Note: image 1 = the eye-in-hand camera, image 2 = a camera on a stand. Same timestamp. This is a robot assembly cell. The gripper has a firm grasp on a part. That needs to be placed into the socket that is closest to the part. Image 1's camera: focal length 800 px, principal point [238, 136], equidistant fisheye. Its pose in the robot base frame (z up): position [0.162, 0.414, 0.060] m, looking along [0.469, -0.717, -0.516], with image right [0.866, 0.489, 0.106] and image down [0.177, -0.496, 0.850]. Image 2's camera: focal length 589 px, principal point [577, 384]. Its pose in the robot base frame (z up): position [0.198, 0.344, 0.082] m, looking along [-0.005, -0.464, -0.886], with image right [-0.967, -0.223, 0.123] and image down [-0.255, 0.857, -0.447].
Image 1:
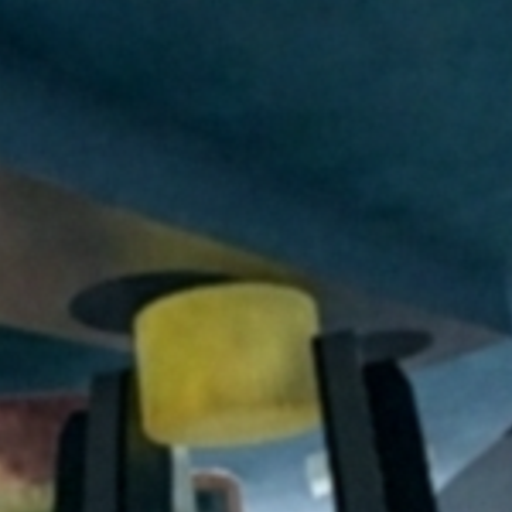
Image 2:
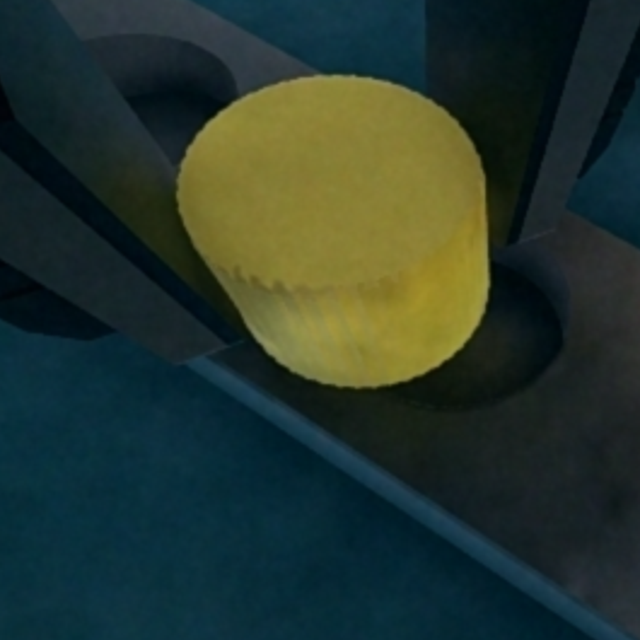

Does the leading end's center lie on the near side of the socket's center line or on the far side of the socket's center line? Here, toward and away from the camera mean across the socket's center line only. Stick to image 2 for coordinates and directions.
Far side
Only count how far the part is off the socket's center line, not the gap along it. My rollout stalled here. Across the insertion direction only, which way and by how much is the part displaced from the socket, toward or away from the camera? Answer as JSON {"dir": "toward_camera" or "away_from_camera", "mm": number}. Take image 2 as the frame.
{"dir": "away_from_camera", "mm": 3.6}
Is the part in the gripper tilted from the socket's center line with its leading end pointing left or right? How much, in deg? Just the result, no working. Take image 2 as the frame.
0°
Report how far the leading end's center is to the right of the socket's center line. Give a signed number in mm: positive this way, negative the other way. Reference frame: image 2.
-9.9
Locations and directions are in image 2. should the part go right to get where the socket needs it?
yes
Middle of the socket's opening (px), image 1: [164, 306]
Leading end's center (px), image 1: [225, 316]
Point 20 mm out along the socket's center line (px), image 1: [173, 426]
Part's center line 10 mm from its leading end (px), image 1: [231, 373]
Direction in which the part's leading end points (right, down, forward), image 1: [-0.11, -0.85, 0.52]
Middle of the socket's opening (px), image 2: [454, 300]
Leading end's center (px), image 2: [371, 284]
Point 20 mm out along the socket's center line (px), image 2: [441, 188]
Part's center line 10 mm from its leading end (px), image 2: [355, 232]
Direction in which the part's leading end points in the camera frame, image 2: [-0.12, 0.44, 0.89]
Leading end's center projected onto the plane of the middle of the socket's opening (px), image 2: [373, 291]
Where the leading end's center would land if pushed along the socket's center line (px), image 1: [224, 308]
